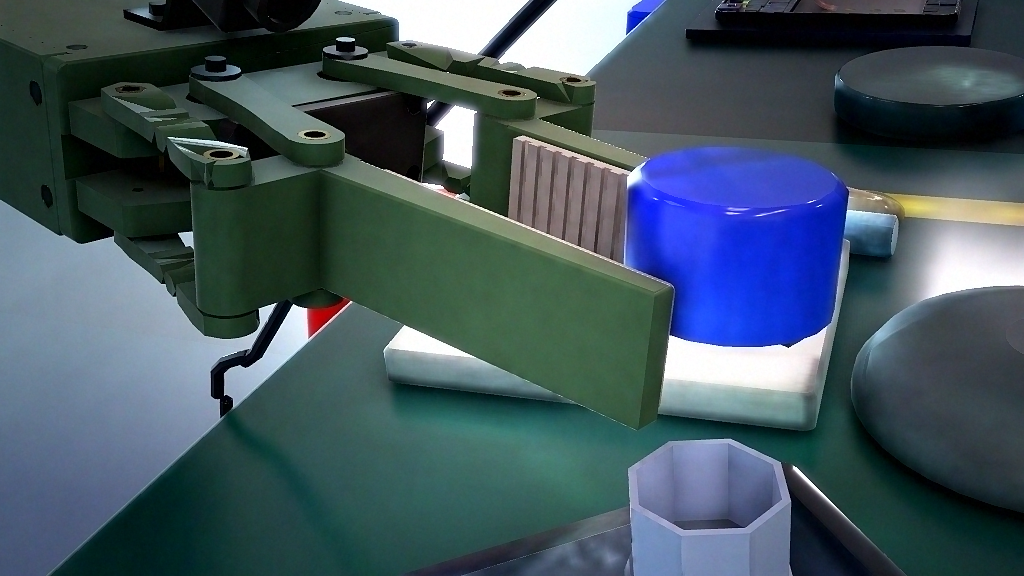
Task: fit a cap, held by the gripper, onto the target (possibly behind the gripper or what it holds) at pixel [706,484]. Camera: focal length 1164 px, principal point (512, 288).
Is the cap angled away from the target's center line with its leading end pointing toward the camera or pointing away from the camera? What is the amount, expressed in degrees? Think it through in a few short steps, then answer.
Leading end at (726, 300)
20 mm back along its center line: (736, 184)
If it were straight, that would be at (726, 188)
The difference has a component of 3.6 px away from the camera
At about 2.47 px/mm, that's 3.6 / 2.47 = 1.5 mm
Its back end leans asin(1.5 / 20) = 4° that way, so its leading end points toward the camera
So: toward, 4°
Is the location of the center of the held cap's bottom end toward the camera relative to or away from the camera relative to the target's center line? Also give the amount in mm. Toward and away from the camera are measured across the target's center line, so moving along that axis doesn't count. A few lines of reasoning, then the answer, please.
Leading end at (726, 300), target at (706, 484)
Gap along the axis ≈ 33.0 mm
Pushed straight on, it lands at (726, 465)
Its miss has a component of 19.7 px away from the camera
Scale that way ≈ 3.44 px/mm
Offset = 19.7 / 3.44 = 5.7 mm
So: away, 5.7 mm
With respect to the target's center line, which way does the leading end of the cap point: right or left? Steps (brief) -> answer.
Leading end at (726, 300)
20 mm back along its center line: (736, 184)
If it were straight, that would be at (726, 188)
The difference has a component of 9.9 px right
At about 6.48 px/mm, that's 9.9 / 6.48 = 1.5 mm
Its back end leans asin(1.5 / 20) = 4° that way, so its leading end points left
So: left
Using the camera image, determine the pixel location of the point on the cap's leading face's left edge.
(622, 293)
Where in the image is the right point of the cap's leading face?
(834, 307)
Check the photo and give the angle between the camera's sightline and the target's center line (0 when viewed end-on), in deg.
53°
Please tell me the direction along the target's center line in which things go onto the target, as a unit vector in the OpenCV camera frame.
[0.08, 0.89, 0.46]
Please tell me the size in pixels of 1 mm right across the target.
5.8
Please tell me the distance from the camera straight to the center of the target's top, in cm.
20.8 cm
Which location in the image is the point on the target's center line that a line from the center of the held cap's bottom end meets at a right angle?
(705, 317)
